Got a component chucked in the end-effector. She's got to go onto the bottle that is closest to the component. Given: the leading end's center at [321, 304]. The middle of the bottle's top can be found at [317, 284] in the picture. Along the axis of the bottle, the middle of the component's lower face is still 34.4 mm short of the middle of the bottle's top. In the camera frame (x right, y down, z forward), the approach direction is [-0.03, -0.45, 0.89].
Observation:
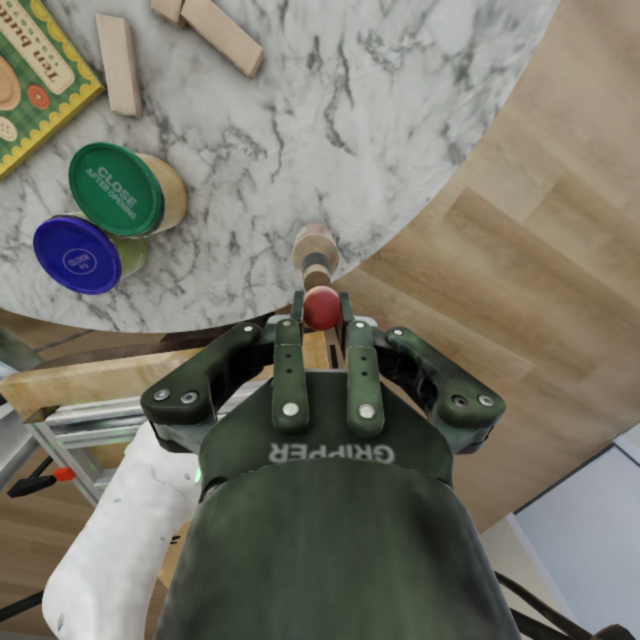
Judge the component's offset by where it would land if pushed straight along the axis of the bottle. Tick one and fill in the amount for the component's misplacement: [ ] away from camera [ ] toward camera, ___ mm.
Away from camera, 2.4 mm
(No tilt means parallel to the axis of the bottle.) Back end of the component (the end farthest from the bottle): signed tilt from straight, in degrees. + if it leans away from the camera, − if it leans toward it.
-9°
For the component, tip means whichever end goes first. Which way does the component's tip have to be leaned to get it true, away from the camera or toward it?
Toward
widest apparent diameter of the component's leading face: 37 px
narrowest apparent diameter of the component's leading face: 36 px
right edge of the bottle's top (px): [330, 283]
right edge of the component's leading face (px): [339, 302]
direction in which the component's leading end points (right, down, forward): [-0.04, -0.30, 0.95]
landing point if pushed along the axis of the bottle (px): [319, 287]
